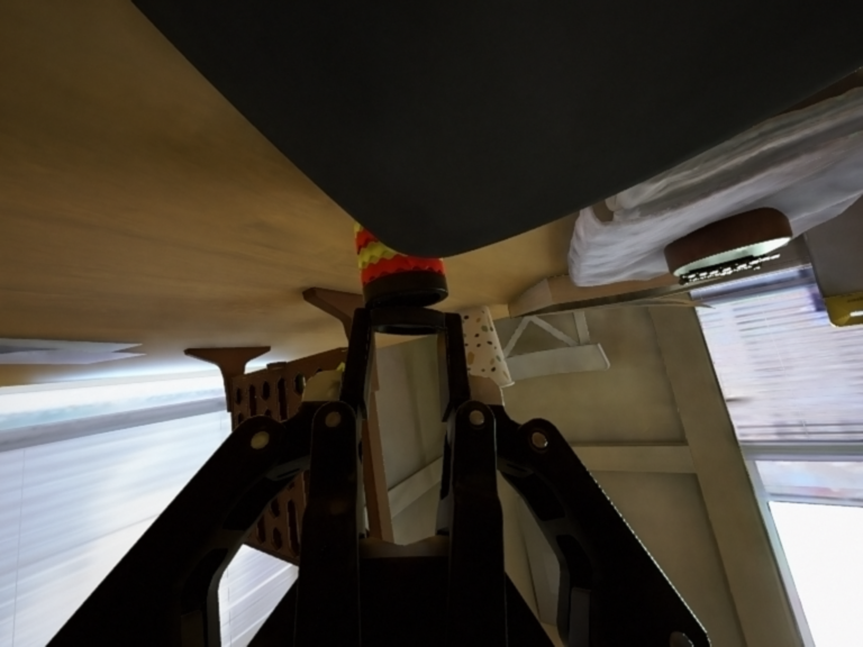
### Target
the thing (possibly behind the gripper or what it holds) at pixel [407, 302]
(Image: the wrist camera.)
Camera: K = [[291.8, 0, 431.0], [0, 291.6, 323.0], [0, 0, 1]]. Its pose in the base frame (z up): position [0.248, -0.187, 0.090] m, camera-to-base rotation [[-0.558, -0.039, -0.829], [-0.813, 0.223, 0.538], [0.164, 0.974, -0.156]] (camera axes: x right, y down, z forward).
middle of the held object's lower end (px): (407, 314)
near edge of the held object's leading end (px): (406, 305)
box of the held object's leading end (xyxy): [368, 305, 446, 321]
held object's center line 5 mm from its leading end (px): (407, 327)
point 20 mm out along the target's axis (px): (415, 354)
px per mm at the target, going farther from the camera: 0.6
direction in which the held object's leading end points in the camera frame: [0.02, -0.98, 0.17]
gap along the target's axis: 3.4 mm
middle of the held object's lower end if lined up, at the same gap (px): (408, 310)
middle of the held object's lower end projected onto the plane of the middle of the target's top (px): (406, 306)

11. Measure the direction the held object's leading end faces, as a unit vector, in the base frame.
[-0.12, -0.14, -0.98]

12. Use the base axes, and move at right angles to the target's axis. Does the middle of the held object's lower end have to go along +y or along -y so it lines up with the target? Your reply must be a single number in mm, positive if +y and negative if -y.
-4.9

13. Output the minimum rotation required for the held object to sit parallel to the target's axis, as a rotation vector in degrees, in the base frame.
[8, -7, 0]

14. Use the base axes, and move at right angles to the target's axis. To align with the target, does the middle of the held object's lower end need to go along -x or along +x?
+x

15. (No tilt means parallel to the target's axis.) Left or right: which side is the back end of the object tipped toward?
Left

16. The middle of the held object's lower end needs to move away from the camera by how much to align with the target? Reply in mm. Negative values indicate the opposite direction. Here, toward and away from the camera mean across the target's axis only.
-7.4

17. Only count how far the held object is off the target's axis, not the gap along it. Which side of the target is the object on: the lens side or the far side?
the far side
